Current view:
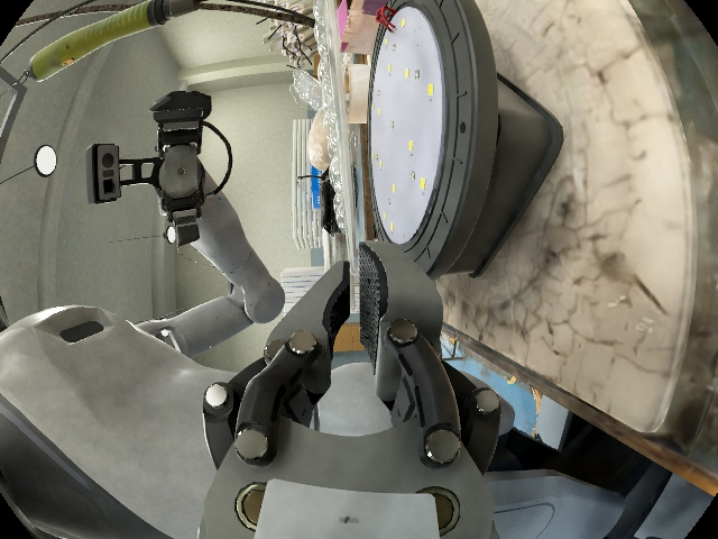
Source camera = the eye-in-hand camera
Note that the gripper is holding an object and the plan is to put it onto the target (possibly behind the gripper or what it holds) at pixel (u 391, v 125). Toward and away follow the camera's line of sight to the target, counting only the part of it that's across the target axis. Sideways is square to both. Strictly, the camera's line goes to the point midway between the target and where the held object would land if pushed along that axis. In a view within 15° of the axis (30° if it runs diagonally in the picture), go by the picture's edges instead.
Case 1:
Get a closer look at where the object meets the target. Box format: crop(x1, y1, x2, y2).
crop(140, 0, 570, 430)
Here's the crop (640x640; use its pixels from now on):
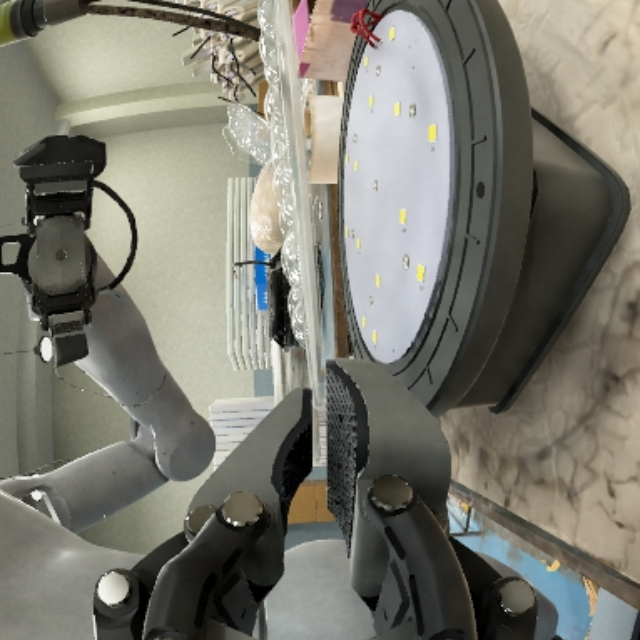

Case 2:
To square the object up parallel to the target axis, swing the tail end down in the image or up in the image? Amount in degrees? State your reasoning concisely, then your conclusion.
Leading end at [296, 165]
10 mm back along its center line: [271, 168]
If it were straight, that would be at [271, 165]
The difference has a component of 2.3 px down in the image
At about 2.35 px/mm, that's 2.3 / 2.35 = 1.0 mm
Its tail end leans asin(1.0 / 10) = 6° that way, so its leading end points up in the image
Answer: Up, 6°

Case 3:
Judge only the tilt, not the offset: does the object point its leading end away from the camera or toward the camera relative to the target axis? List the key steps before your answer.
If it were straight, the object would be seen about 86° from end-on
It's seen about 89° from end-on
Its tail end leans 89 - 86 = 3° away from the camera, so its leading end points toward the camera
Answer: Toward

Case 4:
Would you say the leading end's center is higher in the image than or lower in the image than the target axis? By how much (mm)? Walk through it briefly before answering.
Leading end at [296, 165], target at [374, 186]
Gap along the axis ≈ 33.9 mm
Pushed straight on, it lands at [377, 167]
Its miss has a component of 18.6 px up in the image
Scale that way ≈ 2.26 px/mm
Offset = 18.6 / 2.26 = 8.2 mm
Answer: Higher, 8.2 mm

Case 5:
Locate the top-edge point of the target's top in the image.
[379, 19]

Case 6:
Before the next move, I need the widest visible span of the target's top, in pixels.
354 px

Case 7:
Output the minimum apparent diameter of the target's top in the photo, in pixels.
104 px

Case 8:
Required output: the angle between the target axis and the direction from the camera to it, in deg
76°

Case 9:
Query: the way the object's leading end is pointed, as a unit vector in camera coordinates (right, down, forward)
[0.99, -0.12, 0.03]
